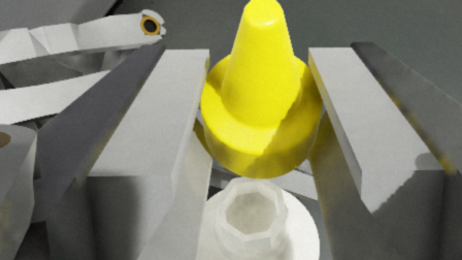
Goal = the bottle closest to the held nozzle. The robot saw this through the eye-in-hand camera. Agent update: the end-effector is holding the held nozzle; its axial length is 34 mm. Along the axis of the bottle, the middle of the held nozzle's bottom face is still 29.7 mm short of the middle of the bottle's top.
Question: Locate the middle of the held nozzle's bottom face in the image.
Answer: (260, 129)
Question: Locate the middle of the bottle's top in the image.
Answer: (251, 207)
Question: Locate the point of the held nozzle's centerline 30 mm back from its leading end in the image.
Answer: (263, 28)
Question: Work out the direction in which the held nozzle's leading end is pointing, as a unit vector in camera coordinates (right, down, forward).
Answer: [-0.03, 0.38, 0.92]
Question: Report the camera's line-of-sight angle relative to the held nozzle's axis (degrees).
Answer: 27°
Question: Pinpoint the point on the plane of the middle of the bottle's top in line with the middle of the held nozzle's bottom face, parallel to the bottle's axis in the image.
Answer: (260, 181)
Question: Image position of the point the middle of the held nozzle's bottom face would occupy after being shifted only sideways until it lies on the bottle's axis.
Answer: (249, 160)
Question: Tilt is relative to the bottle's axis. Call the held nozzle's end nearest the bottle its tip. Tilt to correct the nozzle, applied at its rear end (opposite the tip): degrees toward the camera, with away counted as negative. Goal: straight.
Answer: 5°
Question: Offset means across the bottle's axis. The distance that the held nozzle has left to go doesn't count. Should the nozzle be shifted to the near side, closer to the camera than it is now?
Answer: Yes
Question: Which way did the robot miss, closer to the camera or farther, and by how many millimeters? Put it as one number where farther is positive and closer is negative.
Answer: +5.9 mm
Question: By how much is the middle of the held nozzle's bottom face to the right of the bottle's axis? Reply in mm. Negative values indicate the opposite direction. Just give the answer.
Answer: +2.0
